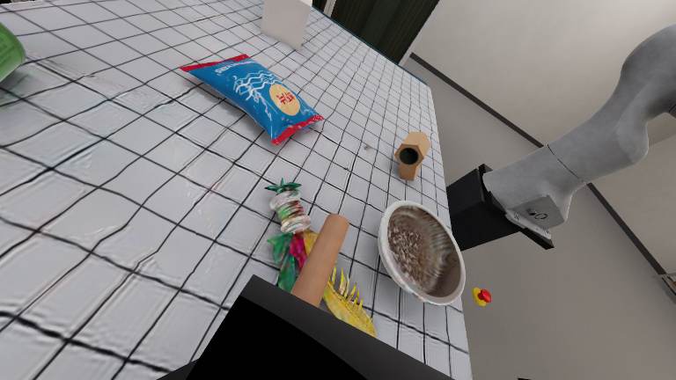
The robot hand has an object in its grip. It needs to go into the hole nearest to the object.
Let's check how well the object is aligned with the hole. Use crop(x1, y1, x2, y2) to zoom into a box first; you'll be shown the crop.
crop(230, 70, 500, 340)
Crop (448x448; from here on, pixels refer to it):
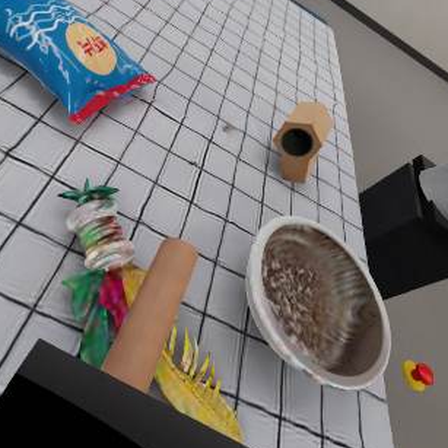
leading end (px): [179, 249]
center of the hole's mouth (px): [296, 142]
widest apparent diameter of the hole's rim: 30 px
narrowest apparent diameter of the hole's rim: 26 px
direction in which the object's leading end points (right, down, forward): [0.34, -0.69, 0.63]

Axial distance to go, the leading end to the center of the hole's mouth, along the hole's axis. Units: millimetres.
Hard to tell at this size: probably 203 to 243 mm. A closer look would settle it.
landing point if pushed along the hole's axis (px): [276, 122]

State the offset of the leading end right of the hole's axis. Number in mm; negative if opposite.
-25.8

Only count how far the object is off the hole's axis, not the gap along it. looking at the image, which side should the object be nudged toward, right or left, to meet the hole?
right

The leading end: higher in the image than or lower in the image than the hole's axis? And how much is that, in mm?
higher, 17.9 mm

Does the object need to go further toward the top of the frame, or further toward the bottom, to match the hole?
Further toward the bottom

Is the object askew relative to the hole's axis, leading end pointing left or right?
left

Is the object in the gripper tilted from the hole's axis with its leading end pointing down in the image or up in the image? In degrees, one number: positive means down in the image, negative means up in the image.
-8

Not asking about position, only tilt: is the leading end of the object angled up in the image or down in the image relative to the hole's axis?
up
